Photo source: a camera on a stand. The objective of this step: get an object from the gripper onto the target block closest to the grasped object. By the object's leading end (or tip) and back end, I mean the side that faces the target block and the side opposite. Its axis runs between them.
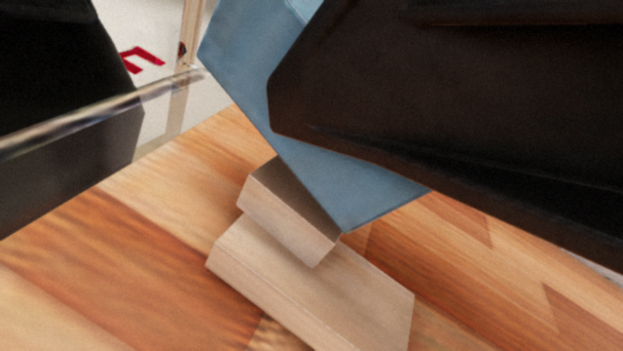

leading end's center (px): [298, 130]
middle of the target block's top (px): [316, 182]
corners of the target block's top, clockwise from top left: [247, 173], [301, 136], [371, 190], [336, 246]
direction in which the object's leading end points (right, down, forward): [-0.58, 0.47, 0.66]
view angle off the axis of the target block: 51°
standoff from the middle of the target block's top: 8.7 mm
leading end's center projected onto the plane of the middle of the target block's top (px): [287, 151]

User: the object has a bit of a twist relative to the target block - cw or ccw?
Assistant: cw

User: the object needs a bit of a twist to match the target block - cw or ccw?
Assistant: ccw

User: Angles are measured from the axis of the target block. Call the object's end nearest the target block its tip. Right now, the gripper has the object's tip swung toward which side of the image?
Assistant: Left

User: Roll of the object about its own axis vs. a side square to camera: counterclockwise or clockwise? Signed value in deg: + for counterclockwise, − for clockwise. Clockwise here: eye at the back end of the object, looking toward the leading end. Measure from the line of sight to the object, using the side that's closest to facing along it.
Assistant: -10

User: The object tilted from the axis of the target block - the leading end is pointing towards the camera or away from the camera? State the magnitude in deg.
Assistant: away, 5°

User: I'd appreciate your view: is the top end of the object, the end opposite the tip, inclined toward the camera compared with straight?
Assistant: Yes

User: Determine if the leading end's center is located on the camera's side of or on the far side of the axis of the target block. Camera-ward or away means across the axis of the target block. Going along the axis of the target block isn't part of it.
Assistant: far side

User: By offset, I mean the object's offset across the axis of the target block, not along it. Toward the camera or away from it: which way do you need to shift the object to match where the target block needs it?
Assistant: Toward

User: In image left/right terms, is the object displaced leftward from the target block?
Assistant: Yes

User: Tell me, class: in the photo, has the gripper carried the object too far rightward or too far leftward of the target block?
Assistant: It has carried it too far leftward.
